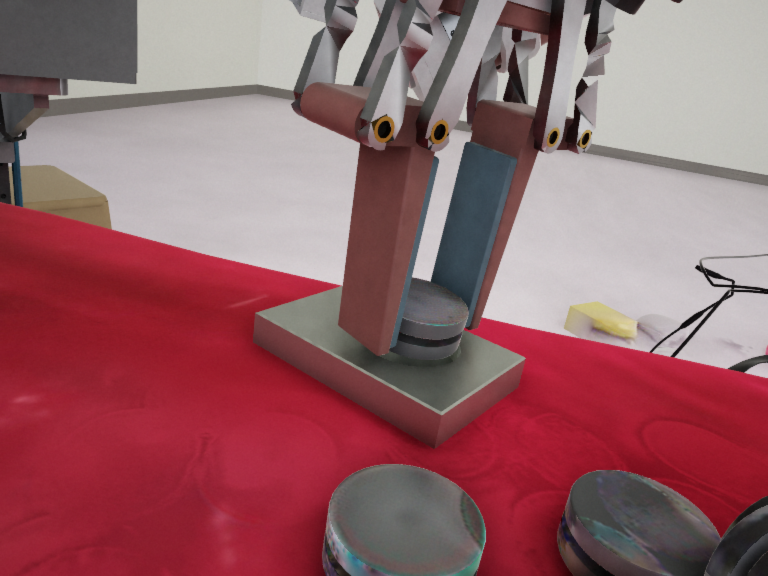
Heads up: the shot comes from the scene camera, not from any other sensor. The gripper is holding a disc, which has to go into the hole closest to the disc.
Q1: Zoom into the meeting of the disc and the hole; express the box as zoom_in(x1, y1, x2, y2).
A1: zoom_in(320, 230, 530, 440)
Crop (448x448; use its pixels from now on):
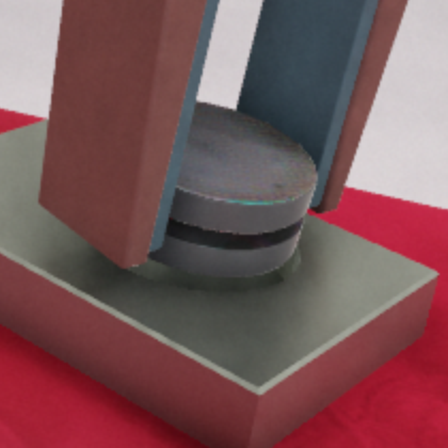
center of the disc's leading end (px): [193, 218]
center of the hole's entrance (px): [192, 236]
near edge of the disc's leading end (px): [182, 272]
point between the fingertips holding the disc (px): [196, 195]
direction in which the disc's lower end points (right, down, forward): [-0.22, 0.88, 0.43]
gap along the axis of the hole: 3 mm
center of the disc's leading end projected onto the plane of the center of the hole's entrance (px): [190, 234]
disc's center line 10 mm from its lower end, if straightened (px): [203, 160]

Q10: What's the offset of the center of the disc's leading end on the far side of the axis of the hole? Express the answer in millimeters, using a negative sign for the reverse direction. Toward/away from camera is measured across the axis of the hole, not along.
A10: 0

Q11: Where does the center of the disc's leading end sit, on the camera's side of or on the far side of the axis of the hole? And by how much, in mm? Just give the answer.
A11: 0 mm

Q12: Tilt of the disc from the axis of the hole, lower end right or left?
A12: left

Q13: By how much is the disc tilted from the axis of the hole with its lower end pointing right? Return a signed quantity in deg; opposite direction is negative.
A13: -5

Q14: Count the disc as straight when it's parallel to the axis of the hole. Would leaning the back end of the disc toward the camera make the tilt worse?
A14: Yes
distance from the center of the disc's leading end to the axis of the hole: 1 mm
